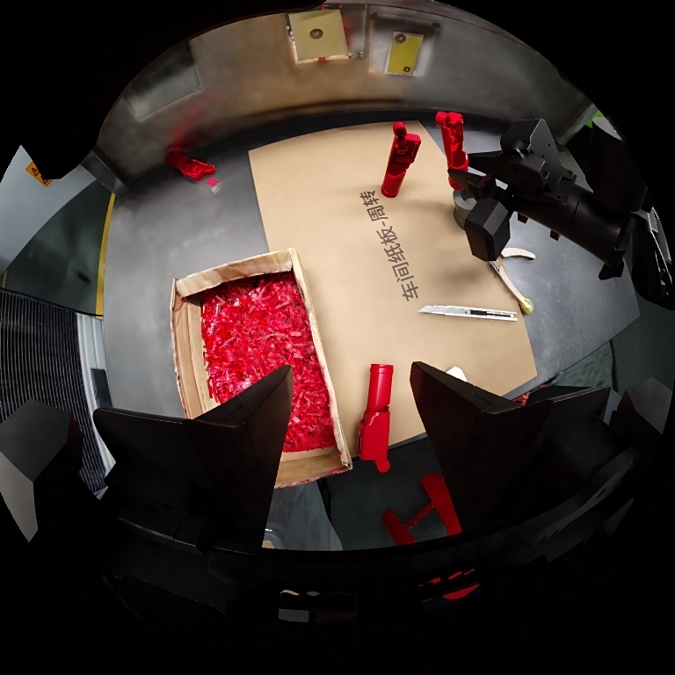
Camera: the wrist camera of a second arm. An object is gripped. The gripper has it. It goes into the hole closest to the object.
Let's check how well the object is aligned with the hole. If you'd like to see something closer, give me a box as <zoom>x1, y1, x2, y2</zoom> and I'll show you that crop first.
<zoom>400, 120, 510, 230</zoom>
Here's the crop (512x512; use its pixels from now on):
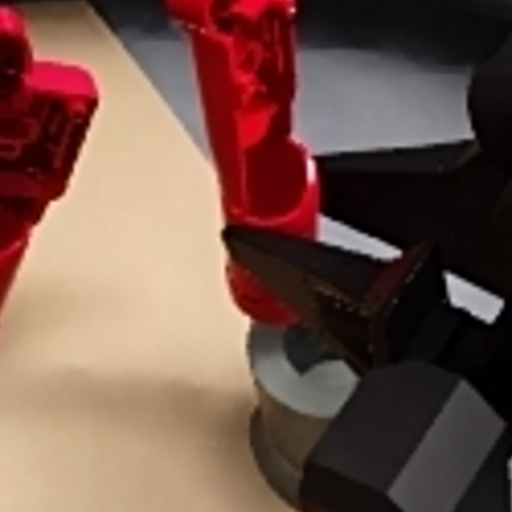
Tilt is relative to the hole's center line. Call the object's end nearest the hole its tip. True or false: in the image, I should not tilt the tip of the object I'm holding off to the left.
True
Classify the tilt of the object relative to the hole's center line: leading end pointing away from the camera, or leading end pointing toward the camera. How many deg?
Away, 1°
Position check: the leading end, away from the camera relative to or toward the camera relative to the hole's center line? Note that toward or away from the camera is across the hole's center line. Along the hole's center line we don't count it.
Away
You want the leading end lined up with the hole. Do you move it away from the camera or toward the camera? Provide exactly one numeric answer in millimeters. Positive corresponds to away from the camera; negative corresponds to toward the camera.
-13
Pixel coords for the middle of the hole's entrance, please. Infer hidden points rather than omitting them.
(331, 344)
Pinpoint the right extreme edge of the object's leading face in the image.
(317, 290)
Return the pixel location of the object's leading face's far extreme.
(266, 258)
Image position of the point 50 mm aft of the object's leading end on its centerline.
(267, 177)
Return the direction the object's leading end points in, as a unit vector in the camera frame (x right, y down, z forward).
[0.41, 0.08, 0.91]
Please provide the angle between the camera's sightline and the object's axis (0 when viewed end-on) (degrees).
38°
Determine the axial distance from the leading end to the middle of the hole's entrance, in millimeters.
11 mm
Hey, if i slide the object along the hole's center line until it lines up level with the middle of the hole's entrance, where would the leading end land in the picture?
(278, 313)
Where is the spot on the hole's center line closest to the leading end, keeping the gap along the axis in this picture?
(327, 322)
